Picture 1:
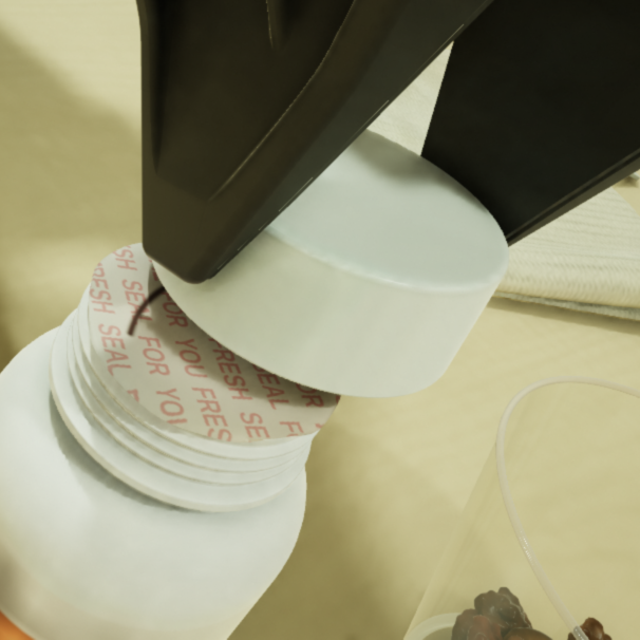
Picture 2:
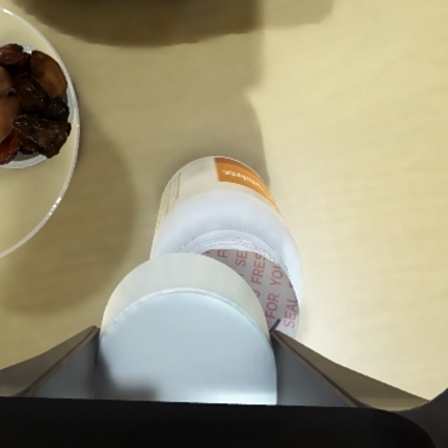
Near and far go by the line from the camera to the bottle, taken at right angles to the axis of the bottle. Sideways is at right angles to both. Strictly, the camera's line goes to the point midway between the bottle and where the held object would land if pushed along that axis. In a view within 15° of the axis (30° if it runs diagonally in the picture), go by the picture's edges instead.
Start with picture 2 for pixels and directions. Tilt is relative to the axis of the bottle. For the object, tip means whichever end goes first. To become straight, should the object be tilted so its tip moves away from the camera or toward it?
It should be tilted so its tip moves away from the camera.

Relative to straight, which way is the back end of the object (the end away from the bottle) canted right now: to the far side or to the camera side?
Far side

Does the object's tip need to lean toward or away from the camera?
It needs to lean away from the camera.

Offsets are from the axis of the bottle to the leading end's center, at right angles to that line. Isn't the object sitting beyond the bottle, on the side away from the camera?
Yes

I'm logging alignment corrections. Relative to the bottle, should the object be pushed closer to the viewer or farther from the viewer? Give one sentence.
It should be pushed closer to the viewer.

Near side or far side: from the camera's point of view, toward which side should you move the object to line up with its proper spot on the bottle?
Near side

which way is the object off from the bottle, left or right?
left
